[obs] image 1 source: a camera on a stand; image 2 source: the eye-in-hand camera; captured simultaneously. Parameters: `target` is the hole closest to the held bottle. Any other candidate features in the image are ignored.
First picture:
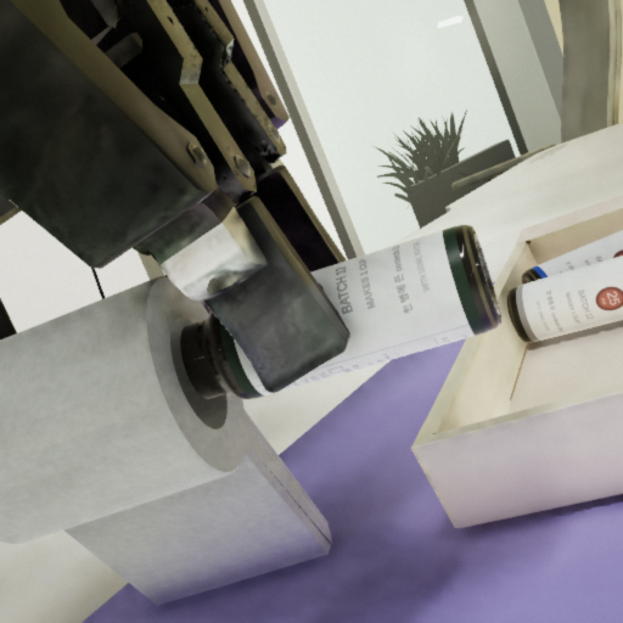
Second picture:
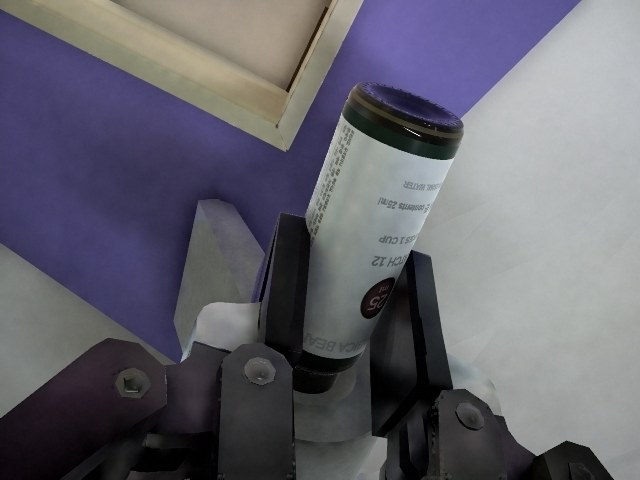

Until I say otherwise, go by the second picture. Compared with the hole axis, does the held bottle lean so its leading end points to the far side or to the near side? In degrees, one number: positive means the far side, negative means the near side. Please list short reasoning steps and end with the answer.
Leading end at (302, 366)
50 mm back along its center line: (374, 192)
If it were straight, that would be at (367, 195)
The difference has a component of 5.4 px to the far side
At about 1.94 px/mm, that's 5.4 / 1.94 = 2.8 mm
Its rear end leans asin(2.8 / 50) = 3° that way, so its leading end points to the near side
Answer: -3

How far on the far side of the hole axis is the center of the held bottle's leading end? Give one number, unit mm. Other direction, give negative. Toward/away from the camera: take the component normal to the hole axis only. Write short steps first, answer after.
The second picture: leading end at (302, 366), hole at (304, 362)
The first picture: leading end at (198, 361), hole at (200, 373)
Let g be the gap along the axis, d the offset away from the second picture's camera, and s the offset to the right in the second picture
s ≈ -0.1 mm
In the second picture it looks -1.2 mm out along the axis: 0.75 g + 0.66 d = -1.2
In the first picture it looks -2.7 mm across the axis (down is positive): 1.0 d + 0.06 s = -2.7
Solving: g = 0.8 mm, d = -2.7 mm
Answer: -2.7

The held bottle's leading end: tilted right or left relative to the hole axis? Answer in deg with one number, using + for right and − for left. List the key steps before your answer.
Leading end at (302, 366)
50 mm back along its center line: (374, 192)
If it were straight, that would be at (367, 195)
The difference has a component of 5.5 px right
At about 4.79 px/mm, that's 5.5 / 4.79 = 1.1 mm
Its rear end leans asin(1.1 / 50) = 1° that way, so its leading end points left
Answer: -1
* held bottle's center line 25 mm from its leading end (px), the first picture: (296, 332)
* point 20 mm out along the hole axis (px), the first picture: (276, 345)
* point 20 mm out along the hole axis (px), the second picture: (327, 302)
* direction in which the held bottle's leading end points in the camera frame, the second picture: [-0.32, 0.84, 0.45]
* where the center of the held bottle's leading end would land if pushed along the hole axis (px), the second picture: (301, 368)
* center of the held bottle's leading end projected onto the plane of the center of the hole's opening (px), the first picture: (196, 362)

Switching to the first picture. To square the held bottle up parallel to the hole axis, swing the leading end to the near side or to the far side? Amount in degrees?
1° to the near side

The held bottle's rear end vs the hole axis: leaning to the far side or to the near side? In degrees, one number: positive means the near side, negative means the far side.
1

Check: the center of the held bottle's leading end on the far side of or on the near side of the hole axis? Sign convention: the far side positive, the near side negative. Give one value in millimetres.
0.0
